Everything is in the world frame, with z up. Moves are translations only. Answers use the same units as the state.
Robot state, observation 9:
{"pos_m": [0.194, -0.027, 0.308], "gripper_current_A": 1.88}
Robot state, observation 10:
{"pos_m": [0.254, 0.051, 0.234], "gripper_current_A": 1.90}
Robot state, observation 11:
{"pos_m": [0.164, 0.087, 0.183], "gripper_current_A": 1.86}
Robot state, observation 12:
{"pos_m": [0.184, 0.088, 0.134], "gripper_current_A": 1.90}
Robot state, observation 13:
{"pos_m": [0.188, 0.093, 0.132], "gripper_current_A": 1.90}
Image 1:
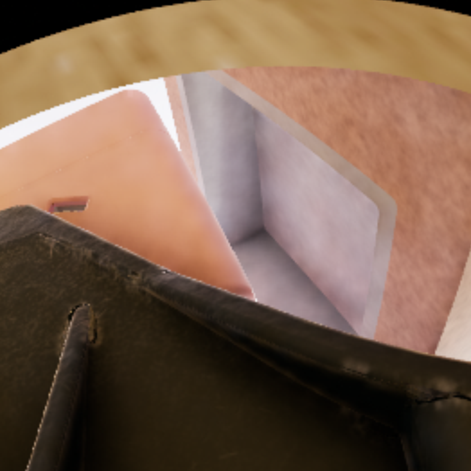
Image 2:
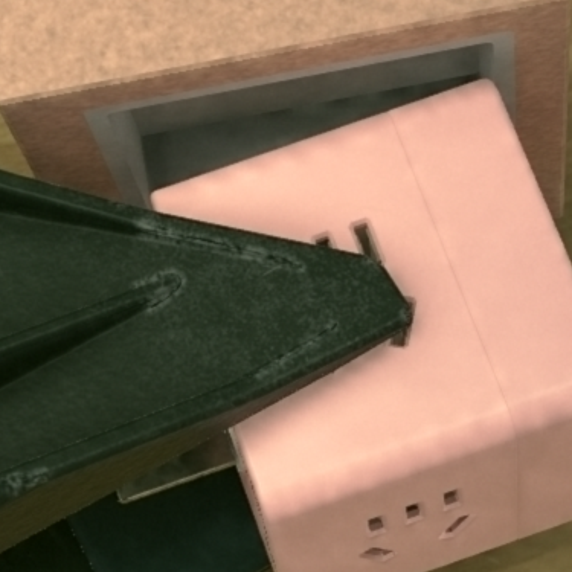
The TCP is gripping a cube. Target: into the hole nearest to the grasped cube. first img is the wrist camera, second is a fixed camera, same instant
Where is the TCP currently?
[0.188, 0.093, 0.132]
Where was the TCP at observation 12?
[0.184, 0.088, 0.134]
